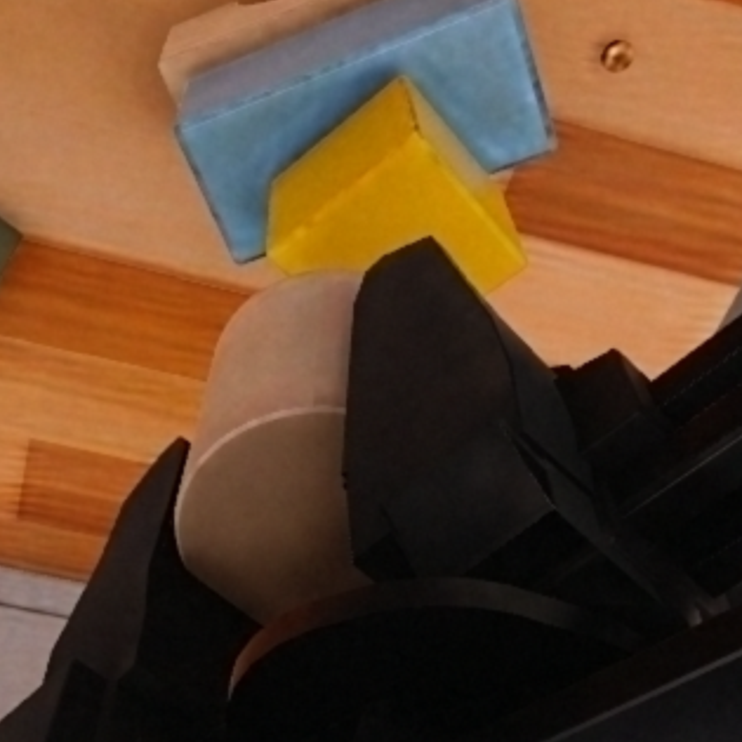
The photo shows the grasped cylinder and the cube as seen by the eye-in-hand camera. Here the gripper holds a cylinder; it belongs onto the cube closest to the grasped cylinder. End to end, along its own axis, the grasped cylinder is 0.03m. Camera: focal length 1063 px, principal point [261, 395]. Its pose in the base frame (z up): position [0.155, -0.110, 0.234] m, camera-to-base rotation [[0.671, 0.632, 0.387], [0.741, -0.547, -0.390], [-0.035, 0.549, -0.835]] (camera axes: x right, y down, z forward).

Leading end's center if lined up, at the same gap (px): [421, 410]
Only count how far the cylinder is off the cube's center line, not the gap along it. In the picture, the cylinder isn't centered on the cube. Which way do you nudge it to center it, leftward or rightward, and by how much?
Rightward, 9.8 mm
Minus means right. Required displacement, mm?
-9.8 mm
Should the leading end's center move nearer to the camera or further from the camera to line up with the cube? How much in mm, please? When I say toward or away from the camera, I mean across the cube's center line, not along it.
5.9 mm further
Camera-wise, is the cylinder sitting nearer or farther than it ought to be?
nearer
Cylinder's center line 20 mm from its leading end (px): [332, 475]
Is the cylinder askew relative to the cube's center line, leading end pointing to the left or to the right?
Right
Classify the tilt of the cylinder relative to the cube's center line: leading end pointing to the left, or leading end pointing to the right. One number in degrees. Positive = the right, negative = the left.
2
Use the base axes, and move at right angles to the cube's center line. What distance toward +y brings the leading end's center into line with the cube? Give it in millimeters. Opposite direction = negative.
4.9
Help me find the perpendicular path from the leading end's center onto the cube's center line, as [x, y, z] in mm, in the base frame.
[10.3, 4.9, 0.0]
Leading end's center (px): [335, 377]
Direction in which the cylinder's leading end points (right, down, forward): [0.08, -0.52, 0.85]
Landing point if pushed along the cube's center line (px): [329, 234]
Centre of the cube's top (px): [397, 261]
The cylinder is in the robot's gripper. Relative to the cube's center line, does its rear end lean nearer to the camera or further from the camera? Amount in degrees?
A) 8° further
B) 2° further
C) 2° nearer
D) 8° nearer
C
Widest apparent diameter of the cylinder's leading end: 247 px
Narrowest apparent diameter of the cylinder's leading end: 212 px
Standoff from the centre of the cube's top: 40.3 mm
